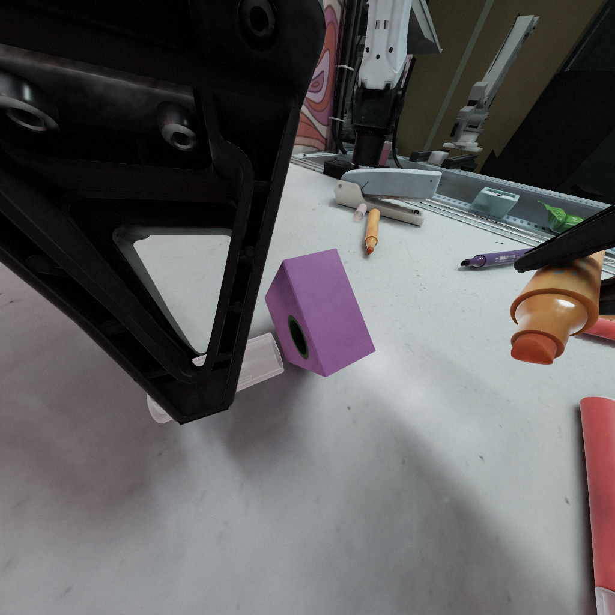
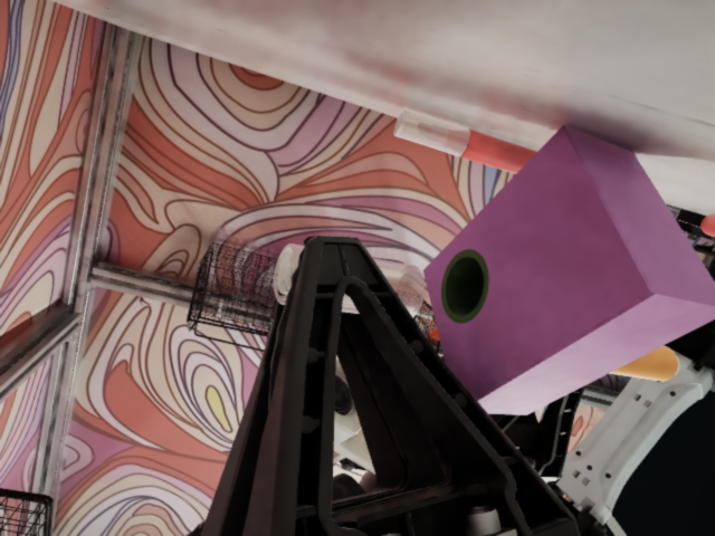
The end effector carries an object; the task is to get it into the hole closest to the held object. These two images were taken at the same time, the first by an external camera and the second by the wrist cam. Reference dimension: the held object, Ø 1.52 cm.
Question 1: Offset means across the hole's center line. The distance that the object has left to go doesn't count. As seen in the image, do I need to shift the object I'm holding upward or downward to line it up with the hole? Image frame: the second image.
upward
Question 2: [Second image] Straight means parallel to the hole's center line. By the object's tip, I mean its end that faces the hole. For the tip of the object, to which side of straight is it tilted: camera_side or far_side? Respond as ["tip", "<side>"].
["tip", "far_side"]
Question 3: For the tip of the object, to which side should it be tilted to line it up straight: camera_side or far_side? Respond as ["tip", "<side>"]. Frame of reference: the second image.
["tip", "camera_side"]
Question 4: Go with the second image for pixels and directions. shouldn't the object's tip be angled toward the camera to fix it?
yes
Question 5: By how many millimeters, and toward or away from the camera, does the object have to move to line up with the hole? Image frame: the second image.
7.8 mm toward the camera.
